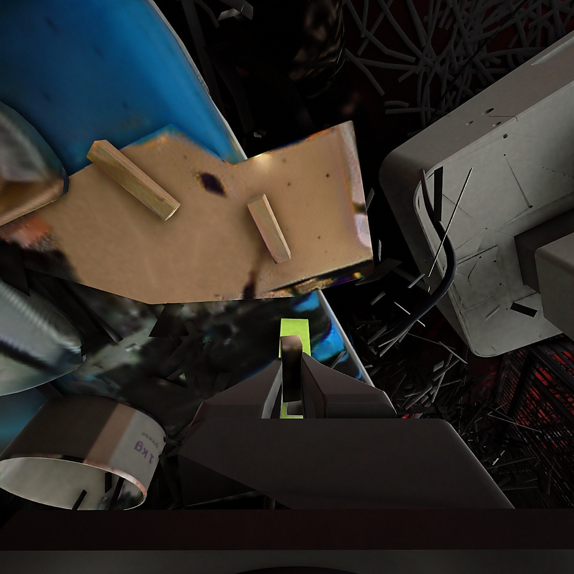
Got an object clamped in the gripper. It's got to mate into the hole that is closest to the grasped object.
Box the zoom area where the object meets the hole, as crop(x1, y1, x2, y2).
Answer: crop(230, 330, 340, 440)
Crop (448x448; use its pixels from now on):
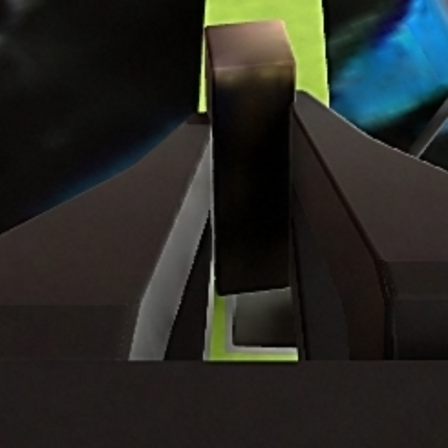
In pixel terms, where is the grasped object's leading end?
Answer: x=249, y=266
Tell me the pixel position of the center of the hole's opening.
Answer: x=274, y=309
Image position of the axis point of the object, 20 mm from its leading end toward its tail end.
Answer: x=249, y=161
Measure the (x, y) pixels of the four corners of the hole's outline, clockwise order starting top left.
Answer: x=233, y=273, x=314, y=275, x=318, y=348, x=231, y=346
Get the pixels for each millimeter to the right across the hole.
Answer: 6.9
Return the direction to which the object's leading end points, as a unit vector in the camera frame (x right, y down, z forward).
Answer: [0.01, 0.91, 0.41]
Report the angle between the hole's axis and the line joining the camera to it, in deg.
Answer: 31
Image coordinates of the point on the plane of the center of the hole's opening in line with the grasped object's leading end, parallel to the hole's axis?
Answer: x=249, y=280
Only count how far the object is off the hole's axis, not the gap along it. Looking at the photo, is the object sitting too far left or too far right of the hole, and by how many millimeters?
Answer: Too far left, 4.0 mm
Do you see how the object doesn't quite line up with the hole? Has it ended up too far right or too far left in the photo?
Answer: It's ended up too far left.
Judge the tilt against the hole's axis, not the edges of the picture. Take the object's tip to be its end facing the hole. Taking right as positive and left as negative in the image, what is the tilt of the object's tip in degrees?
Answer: 2°
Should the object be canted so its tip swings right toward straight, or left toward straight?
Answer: Left
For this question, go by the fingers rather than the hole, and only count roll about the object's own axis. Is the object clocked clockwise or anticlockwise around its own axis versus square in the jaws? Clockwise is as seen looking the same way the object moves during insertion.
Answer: anticlockwise
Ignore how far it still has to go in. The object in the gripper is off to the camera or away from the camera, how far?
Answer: Away from the camera, 4.3 mm.
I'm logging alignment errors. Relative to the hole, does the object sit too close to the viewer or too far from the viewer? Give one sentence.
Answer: It sits too far from the viewer.
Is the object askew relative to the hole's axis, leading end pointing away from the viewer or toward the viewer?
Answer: toward
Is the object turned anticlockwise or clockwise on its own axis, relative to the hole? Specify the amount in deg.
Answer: 9° anticlockwise
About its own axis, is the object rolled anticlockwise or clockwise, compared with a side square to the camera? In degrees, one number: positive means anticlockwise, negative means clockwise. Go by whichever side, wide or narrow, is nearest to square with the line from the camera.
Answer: 8
